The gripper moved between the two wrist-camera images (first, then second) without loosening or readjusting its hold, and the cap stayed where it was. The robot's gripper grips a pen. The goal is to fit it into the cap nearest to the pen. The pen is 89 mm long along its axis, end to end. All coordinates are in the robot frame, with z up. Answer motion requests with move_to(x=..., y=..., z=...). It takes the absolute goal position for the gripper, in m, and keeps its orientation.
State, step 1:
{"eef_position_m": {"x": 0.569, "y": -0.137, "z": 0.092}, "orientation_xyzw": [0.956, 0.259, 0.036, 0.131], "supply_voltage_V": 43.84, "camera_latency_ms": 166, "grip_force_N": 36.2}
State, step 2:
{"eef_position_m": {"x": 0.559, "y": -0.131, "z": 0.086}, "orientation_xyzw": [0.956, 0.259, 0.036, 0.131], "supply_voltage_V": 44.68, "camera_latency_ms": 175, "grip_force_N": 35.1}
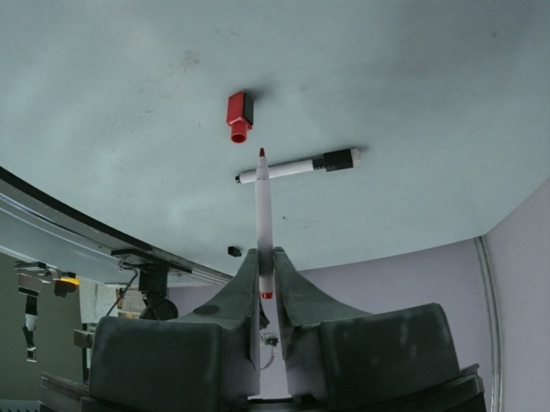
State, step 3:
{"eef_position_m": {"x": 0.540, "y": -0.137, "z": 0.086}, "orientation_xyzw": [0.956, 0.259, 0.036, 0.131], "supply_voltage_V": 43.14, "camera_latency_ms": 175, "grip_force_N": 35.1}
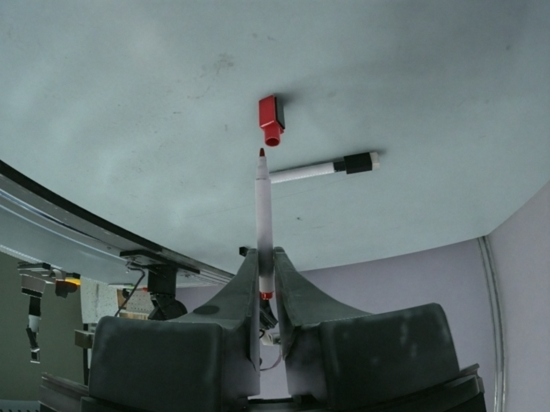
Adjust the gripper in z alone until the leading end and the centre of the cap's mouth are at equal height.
move_to(x=0.540, y=-0.137, z=0.082)
